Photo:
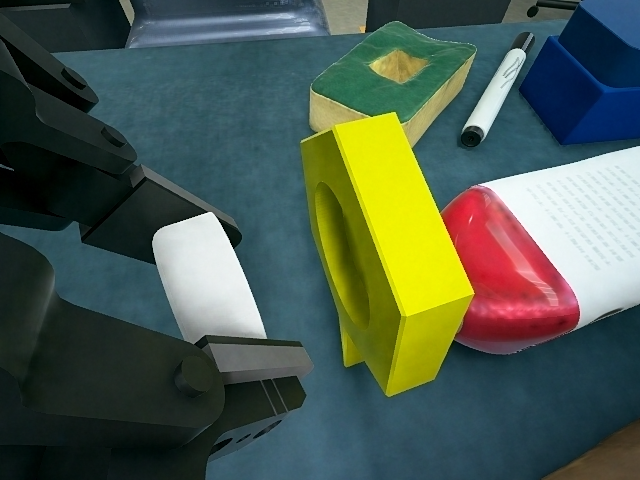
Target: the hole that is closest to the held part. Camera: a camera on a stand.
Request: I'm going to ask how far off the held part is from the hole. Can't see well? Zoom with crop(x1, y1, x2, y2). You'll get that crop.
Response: crop(130, 90, 480, 440)
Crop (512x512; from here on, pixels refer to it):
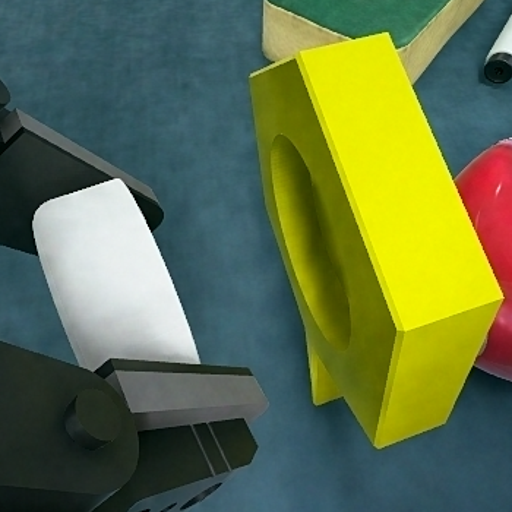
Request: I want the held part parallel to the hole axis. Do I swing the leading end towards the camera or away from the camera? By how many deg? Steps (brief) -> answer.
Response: Leading end at (158, 286)
10 mm back along its center line: (103, 309)
If it were straight, that would be at (102, 303)
The difference has a component of 2.9 px towards the camera
At about 1.4 px/mm, that's 2.9 / 1.4 = 2.1 mm
Its tail end leans asin(2.1 / 10) = 12° that way, so its leading end points away from the camera
Answer: 12 degrees towards
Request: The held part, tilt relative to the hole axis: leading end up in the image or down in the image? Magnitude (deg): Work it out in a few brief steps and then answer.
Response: Leading end at (158, 286)
10 mm back along its center line: (103, 309)
If it were straight, that would be at (102, 303)
The difference has a component of 6.2 px down in the image
At about 5.74 px/mm, that's 6.2 / 5.74 = 1.1 mm
Its tail end leans asin(1.1 / 10) = 6° that way, so its leading end points up in the image
Answer: 6 degrees up
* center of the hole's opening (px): (304, 243)
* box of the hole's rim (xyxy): [271, 134, 350, 352]
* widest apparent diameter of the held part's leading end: 234 px
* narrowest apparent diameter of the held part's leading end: 24 px
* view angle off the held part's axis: 85 degrees
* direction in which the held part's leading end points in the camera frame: [0.86, -0.34, 0.37]
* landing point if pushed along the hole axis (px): (305, 243)
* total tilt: 13 degrees
